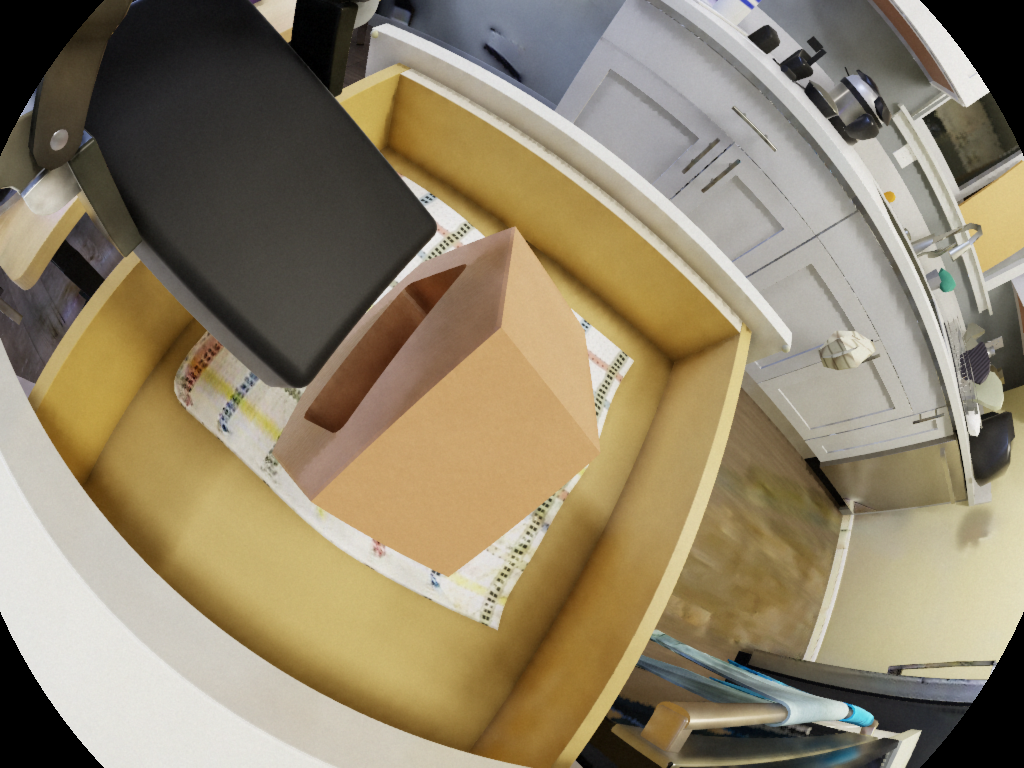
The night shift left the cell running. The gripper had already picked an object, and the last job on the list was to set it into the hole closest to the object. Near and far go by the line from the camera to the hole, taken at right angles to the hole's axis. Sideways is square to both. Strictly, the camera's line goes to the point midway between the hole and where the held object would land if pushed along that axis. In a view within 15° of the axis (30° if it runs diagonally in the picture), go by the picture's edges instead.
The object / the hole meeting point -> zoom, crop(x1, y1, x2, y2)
crop(10, 0, 580, 570)
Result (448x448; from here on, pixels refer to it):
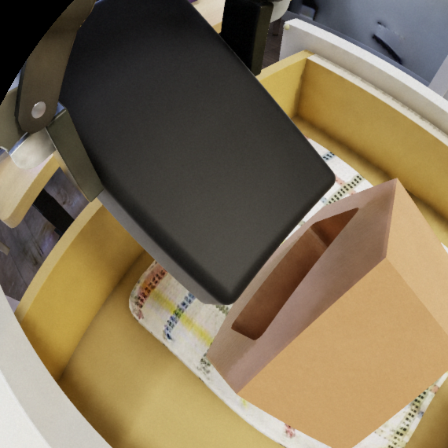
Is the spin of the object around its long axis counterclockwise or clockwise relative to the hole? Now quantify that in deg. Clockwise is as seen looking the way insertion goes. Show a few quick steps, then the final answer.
Across its leading end, its midline runs from (219, 307) to (314, 193)
Matched to the hole, that would run from (218, 306) to (316, 192)
So it's rolled about 3° counterclockwise
Answer: Counterclockwise, 3 deg
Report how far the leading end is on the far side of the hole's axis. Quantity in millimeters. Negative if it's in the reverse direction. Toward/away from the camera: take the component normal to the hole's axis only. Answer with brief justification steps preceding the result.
Leading end at (269, 243), hole at (289, 268)
Gap along the axis ≈ 15.9 mm
Pushed straight in, it lands at (292, 267)
Its miss has a component of 1.0 px to the near side
Scale that way ≈ 0.57 px/mm
Offset = 1.0 / 0.57 = 1.8 mm
Answer: -1.8
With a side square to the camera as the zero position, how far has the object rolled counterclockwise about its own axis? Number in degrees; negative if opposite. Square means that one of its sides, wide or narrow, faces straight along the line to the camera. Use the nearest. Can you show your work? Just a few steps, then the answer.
Across its leading end, its midline runs from (219, 307) to (314, 193)
Square to the camera, that would run from (216, 301) to (326, 189)
So it's rolled about 23° counterclockwise
Answer: 23
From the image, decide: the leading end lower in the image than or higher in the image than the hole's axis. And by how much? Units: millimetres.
Higher, 1.6 mm
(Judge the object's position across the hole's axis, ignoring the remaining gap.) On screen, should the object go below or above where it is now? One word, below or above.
below
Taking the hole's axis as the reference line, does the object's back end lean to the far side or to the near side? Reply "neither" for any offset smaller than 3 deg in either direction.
neither
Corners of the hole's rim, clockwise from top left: (312, 223), (362, 205), (257, 342), (229, 328)
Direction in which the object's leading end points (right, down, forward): [0.54, 0.62, 0.57]
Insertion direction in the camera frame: [0.55, 0.63, 0.56]
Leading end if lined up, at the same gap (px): (266, 245)
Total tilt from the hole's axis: 1 deg
